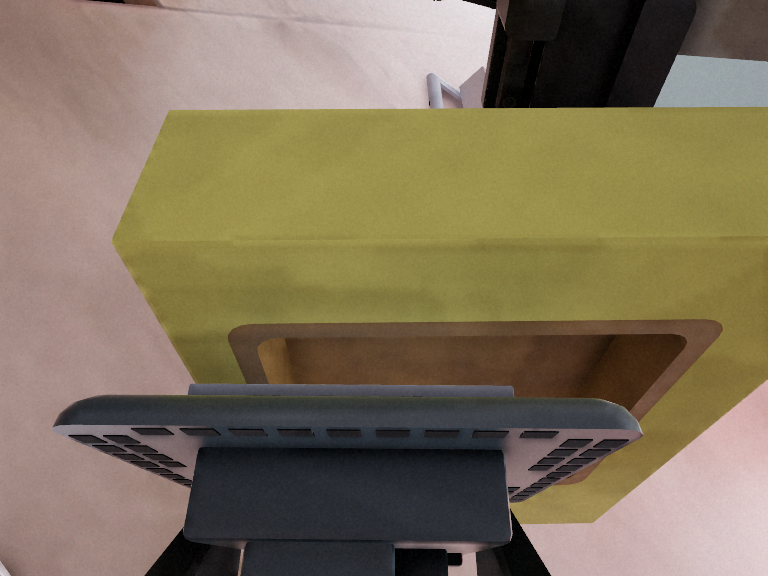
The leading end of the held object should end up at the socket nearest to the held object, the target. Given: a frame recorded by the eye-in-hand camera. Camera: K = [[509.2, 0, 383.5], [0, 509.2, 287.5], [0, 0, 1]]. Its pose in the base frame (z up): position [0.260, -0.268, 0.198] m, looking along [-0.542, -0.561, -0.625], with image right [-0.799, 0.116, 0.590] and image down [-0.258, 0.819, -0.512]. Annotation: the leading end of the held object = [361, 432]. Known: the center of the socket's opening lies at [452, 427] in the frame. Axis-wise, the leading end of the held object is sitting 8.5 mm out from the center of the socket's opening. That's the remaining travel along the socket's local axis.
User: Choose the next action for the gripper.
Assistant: Tilt the held object's back end 2 degrees right and 9 degrees closer to the camera, pivoting on its leading end. Shift the held object 20.7 mm right and 19.1 mm farther from the camera. Then push it straight in.
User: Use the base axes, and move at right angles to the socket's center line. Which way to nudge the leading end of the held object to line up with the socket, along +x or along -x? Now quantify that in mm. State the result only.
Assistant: -x, 28.0 mm
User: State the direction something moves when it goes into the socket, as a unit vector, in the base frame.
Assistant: [-0.13, -0.99, 0.00]
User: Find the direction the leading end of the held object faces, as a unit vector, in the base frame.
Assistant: [-0.05, -0.99, 0.15]
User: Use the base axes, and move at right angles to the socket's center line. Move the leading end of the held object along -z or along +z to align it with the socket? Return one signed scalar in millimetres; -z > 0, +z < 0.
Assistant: 1.5
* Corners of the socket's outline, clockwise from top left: [252, 338], [697, 333], [569, 480], [305, 483]
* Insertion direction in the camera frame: [-0.01, -0.78, 0.63]
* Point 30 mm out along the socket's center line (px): [465, 562]
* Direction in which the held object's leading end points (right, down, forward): [0.01, -0.87, 0.49]
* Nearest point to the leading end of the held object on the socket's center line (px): [455, 461]
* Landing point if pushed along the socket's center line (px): [361, 395]
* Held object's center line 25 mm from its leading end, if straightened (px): [359, 565]
